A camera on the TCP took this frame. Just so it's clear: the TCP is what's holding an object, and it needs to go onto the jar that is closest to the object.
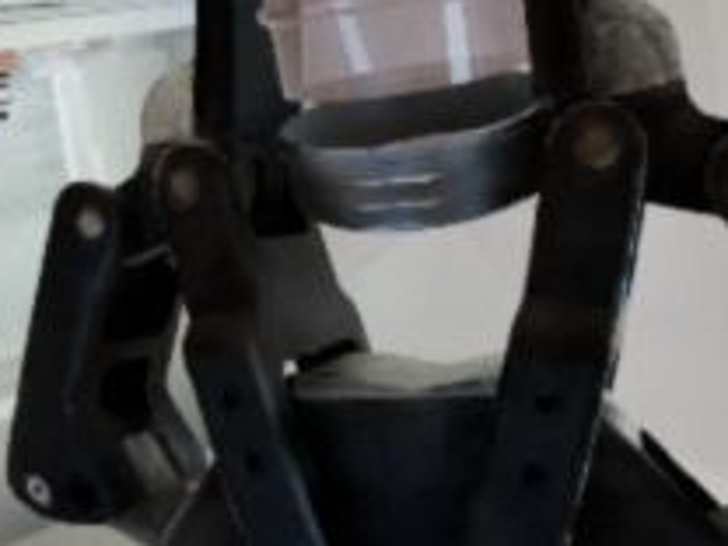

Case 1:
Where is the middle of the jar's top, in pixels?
[409, 77]
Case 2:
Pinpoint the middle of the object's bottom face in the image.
[415, 105]
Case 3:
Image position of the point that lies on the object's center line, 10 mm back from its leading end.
[426, 167]
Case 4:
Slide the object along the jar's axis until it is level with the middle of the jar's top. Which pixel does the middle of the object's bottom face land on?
[410, 75]
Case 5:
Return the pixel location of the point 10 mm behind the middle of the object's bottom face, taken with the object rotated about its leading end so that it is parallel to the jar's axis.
[426, 169]
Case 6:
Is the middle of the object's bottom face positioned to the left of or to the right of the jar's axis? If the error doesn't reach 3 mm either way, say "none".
none
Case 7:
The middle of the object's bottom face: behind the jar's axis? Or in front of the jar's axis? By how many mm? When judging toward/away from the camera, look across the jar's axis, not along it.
Unclear from this view: probably between 8 mm in front and 12 mm behind. I'd look again from closer, or from another side.
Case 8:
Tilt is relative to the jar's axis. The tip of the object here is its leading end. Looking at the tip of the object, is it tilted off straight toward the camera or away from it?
Toward
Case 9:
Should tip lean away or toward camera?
away
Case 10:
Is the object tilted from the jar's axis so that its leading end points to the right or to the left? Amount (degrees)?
Left, 1°
